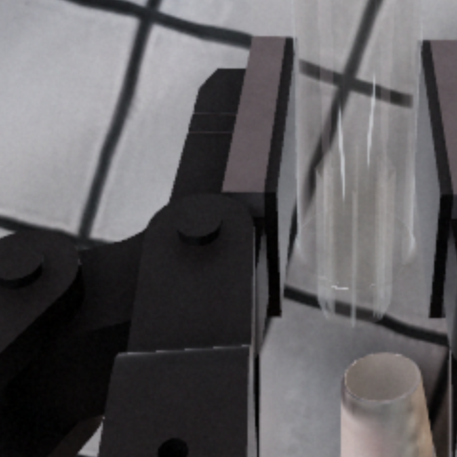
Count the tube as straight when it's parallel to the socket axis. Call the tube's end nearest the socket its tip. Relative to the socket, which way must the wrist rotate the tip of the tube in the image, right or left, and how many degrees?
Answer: Right, 4 degrees
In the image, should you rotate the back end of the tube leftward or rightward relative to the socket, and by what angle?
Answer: Leftward, 4°
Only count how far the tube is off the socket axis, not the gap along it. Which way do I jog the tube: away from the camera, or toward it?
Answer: away
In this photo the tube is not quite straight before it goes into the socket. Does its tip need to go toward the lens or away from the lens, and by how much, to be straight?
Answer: Toward the lens, 13°
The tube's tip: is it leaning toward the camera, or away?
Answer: away
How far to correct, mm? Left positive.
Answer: -4 mm
